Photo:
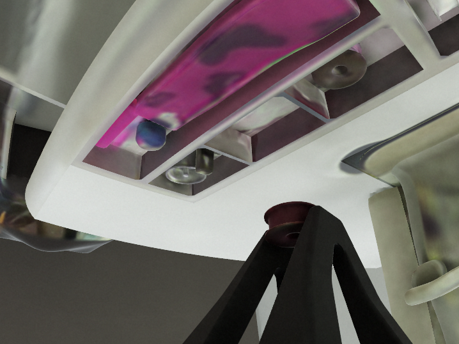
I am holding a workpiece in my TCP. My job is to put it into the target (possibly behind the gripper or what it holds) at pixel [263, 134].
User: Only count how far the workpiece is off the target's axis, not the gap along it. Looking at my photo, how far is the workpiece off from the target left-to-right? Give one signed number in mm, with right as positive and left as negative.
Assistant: +7.5 mm

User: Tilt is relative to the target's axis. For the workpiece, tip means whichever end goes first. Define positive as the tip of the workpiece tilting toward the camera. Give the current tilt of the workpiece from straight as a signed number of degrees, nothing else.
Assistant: -9
